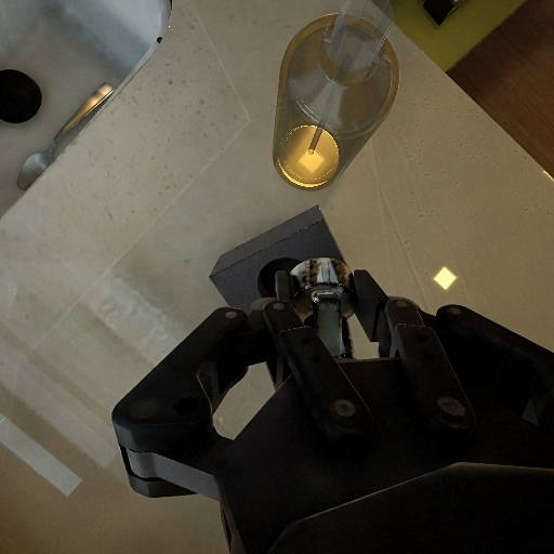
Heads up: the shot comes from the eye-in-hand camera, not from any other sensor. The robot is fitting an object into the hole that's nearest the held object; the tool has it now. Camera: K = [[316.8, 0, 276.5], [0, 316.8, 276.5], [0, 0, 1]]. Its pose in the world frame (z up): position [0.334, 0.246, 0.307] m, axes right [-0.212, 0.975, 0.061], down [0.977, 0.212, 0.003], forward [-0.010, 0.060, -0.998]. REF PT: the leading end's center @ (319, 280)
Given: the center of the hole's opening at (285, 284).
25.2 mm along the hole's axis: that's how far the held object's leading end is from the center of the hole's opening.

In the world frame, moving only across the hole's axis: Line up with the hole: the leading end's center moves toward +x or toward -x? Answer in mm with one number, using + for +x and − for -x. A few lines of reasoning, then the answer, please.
Move to the right ≈ -20.3 mm, along [-0.28, 0.95, 0.14]
Move further from the camera ≈ 13.1 mm, along [0.86, 0.31, -0.41]
x: -20.3 × -0.28 + 13.1 × 0.86 = 17.0 mm
Answer: +17.0
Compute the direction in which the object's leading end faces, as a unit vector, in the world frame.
[-0.71, -0.10, -0.69]
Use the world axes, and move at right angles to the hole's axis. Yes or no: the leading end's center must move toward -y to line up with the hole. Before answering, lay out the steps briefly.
Move to the right ≈ -20.3 mm, along [-0.28, 0.95, 0.14]
Move further from the camera ≈ 13.1 mm, along [0.86, 0.31, -0.41]
y: -20.3 × 0.95 + 13.1 × 0.31 = -15.2 mm
Answer: Yes
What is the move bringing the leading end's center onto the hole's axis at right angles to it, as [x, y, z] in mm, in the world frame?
[16.9, -15.1, -8.1]
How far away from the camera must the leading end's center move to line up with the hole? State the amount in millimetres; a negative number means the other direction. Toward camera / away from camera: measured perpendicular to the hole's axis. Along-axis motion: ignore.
+13.1
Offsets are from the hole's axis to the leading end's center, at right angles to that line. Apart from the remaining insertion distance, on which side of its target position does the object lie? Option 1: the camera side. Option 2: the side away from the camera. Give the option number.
1
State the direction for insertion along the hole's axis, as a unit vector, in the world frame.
[-0.43, 0.00, -0.90]
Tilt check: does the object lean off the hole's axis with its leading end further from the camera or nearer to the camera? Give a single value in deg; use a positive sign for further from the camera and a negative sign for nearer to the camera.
-21
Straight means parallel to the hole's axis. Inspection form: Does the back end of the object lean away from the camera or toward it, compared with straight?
The back end leans 21° away from the camera.
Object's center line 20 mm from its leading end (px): (323, 309)
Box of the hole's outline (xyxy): [257, 257, 314, 308]
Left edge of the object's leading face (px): (287, 282)
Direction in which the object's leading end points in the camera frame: [0.01, -0.72, 0.69]
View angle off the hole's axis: 26°
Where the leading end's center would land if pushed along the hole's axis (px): (316, 262)
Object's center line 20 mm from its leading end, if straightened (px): (323, 298)
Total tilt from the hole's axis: 21°
